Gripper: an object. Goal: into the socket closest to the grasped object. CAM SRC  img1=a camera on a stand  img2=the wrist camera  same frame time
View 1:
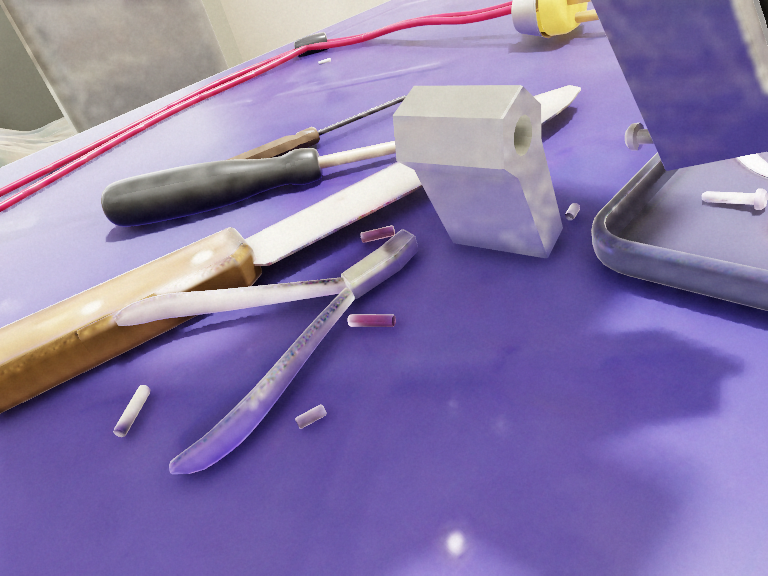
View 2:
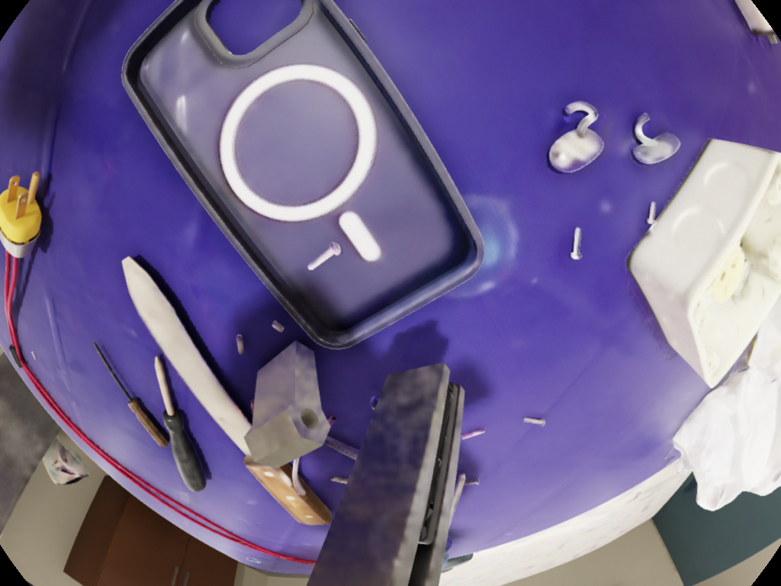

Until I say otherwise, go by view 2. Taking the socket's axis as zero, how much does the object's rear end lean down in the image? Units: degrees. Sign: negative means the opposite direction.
9.8
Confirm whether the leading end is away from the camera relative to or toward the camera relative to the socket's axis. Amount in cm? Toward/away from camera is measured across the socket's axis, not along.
Away, 0.1 cm
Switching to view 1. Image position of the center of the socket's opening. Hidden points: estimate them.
(523, 135)
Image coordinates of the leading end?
(629, 136)
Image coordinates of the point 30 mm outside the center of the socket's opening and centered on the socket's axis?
(661, 141)
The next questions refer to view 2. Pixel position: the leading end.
(373, 404)
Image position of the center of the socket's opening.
(310, 418)
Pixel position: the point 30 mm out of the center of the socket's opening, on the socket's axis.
(370, 380)
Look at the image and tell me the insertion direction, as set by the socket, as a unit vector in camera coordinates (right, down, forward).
[-0.77, 0.59, 0.25]
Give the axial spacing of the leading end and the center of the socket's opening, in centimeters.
2.6 cm
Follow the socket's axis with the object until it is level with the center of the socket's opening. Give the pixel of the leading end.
(321, 434)
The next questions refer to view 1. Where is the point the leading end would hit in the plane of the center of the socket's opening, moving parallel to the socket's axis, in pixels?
(508, 131)
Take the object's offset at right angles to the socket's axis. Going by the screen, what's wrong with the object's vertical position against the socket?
It's high
